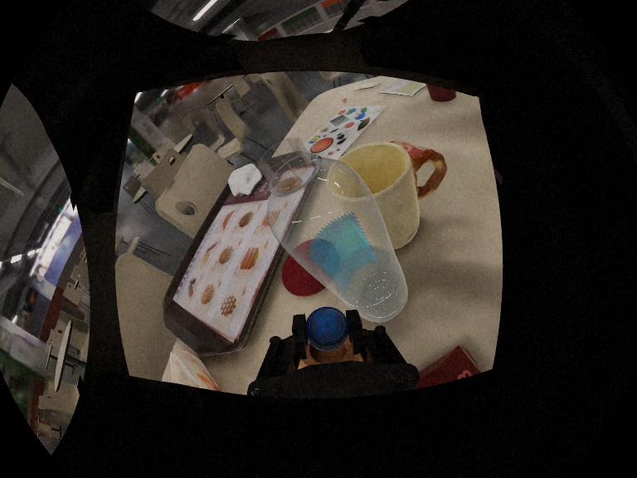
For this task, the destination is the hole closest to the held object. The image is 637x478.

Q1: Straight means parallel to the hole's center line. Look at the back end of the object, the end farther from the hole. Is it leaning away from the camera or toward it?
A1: Toward it

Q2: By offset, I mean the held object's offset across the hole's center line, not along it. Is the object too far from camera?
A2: Yes
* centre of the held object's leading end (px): [327, 332]
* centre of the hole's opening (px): [327, 347]
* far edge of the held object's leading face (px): [326, 314]
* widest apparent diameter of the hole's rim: 38 px
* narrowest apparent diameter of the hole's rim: 33 px
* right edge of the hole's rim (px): [346, 346]
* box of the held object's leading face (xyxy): [307, 314, 347, 351]
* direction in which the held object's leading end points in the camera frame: [0.05, 0.68, 0.74]
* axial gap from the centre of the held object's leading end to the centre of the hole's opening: 25 mm
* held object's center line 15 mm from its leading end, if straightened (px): [327, 323]
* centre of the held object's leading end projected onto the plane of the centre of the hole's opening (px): [327, 345]
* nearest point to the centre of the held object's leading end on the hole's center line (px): [327, 335]
